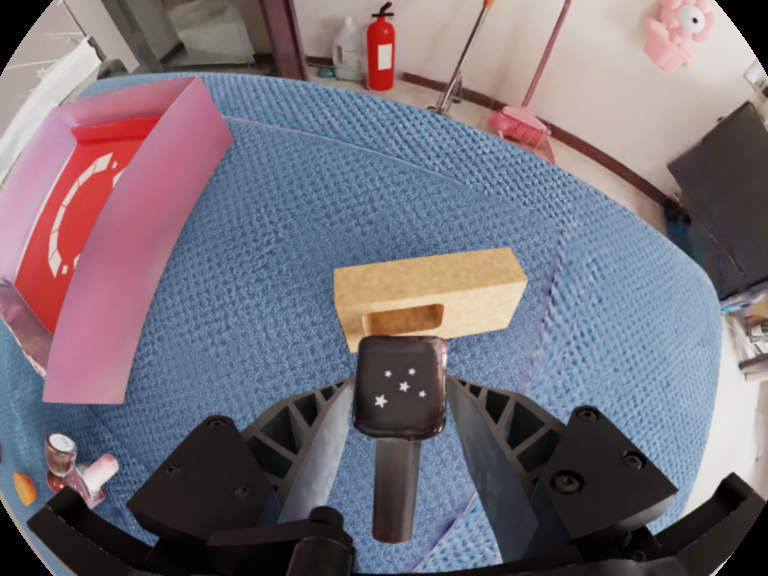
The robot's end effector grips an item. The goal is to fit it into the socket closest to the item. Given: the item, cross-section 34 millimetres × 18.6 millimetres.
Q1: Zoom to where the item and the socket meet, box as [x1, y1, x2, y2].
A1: [250, 190, 600, 540]
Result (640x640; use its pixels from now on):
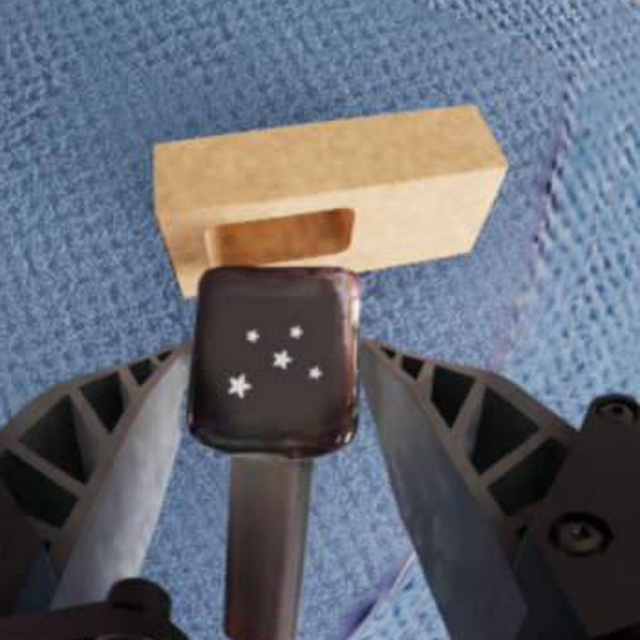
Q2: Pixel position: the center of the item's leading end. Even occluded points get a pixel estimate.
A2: (282, 277)
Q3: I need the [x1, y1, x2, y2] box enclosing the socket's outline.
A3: [203, 205, 357, 272]
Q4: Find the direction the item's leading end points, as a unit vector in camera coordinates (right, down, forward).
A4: [0.06, -0.90, 0.43]
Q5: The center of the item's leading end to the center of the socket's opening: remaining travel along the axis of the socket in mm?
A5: 12.4 mm
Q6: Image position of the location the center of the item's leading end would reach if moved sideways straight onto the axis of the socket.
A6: (290, 286)
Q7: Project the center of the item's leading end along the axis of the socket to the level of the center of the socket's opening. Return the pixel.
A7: (273, 231)
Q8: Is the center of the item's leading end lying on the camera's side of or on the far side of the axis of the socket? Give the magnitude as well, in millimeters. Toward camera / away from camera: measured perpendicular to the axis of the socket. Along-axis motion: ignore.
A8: 4.5 mm to the camera's side
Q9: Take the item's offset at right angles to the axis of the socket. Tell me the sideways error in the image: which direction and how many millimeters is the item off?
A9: Left, 1.4 mm
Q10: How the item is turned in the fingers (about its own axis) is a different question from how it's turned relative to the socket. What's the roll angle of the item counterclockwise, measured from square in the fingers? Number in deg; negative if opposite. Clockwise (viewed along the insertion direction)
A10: 8
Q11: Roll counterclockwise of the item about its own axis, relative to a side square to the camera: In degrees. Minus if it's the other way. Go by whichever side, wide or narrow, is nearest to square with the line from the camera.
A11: 8
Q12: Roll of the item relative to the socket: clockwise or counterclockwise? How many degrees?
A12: 8° counterclockwise
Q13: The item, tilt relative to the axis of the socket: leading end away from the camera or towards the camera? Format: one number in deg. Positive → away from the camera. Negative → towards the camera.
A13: -13
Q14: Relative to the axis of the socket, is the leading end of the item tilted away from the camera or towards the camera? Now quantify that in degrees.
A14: 13° towards
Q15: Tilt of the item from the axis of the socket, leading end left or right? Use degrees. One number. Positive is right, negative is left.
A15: 13
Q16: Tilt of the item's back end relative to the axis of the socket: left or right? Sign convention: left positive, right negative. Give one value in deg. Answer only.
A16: 13
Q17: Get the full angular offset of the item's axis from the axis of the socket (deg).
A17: 18
